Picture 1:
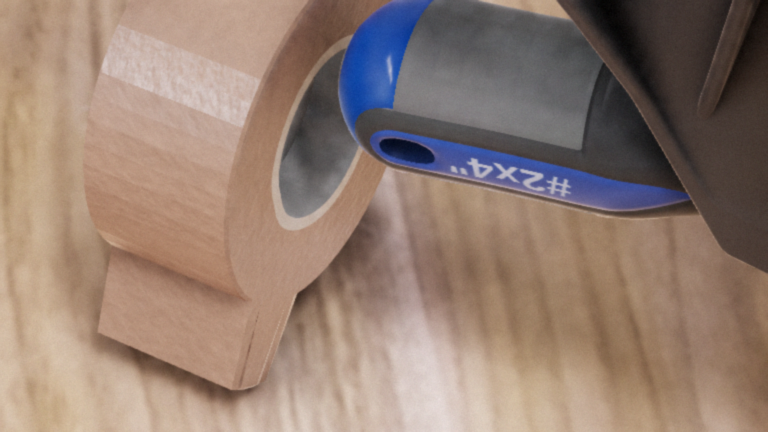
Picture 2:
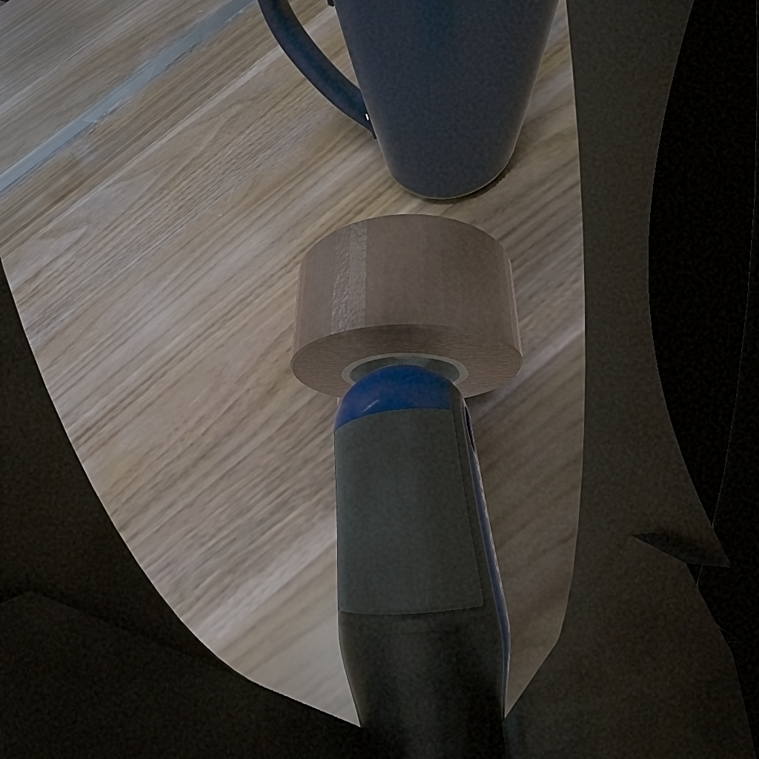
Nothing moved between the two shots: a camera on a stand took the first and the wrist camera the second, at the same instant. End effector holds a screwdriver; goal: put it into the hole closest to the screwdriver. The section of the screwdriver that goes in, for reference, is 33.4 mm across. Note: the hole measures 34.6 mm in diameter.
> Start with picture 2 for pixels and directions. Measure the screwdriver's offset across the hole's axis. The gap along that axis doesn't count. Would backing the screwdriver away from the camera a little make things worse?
No
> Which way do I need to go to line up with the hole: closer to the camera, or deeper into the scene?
Deeper into the scene.
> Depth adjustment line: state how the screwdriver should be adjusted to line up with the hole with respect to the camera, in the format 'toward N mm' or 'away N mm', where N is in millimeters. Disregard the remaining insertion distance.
away 17.9 mm
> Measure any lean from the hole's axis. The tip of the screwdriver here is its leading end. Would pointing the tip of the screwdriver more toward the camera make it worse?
No
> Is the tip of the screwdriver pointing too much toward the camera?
No
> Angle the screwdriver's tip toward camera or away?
toward
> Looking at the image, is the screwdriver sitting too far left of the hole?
Yes
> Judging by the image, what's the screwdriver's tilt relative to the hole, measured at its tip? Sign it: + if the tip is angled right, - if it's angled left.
-5°
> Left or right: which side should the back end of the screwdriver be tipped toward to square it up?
Left
